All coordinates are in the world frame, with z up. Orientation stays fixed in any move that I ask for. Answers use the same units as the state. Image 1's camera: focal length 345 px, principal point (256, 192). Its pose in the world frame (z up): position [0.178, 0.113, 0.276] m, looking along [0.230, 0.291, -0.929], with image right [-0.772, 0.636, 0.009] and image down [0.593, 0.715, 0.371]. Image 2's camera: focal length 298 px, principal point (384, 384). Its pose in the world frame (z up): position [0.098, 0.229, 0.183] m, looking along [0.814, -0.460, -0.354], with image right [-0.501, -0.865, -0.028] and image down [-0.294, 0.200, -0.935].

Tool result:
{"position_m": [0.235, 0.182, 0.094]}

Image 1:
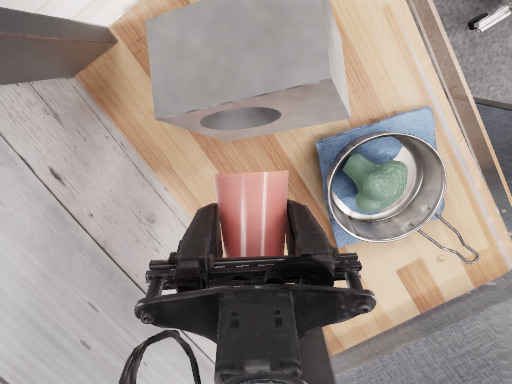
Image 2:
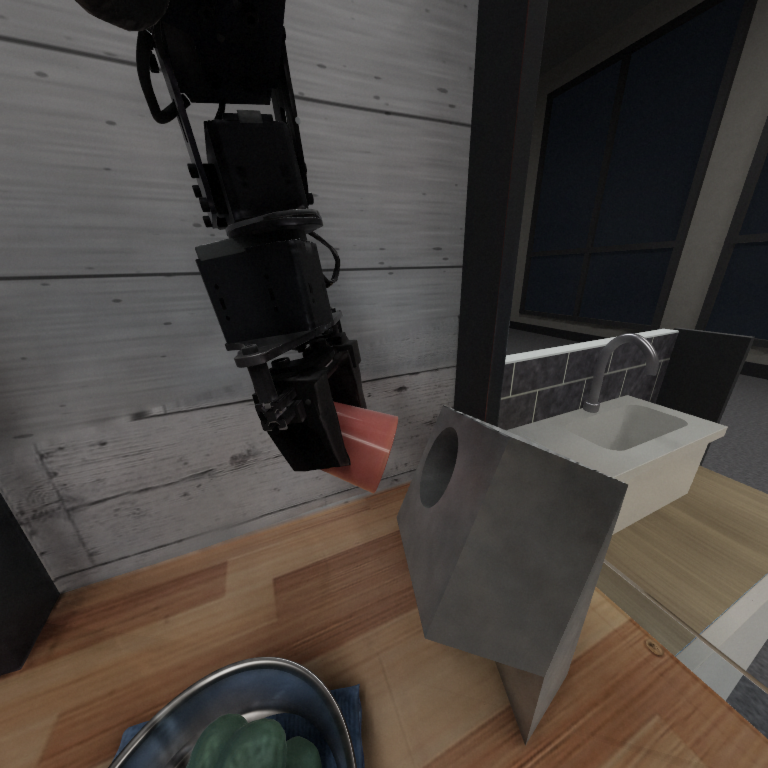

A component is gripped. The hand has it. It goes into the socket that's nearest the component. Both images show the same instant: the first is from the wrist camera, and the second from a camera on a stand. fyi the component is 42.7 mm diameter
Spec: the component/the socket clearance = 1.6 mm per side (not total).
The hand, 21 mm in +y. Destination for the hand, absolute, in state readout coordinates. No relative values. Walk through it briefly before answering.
Now at [0.235, 0.182, 0.094]
Move by [0.000, 0.021, 0.000]
x: 0.235 + 0.000 = 0.235
y: 0.182 + 0.021 = 0.203
z: 0.094 + 0.000 = 0.094
Answer: [0.235, 0.203, 0.094]
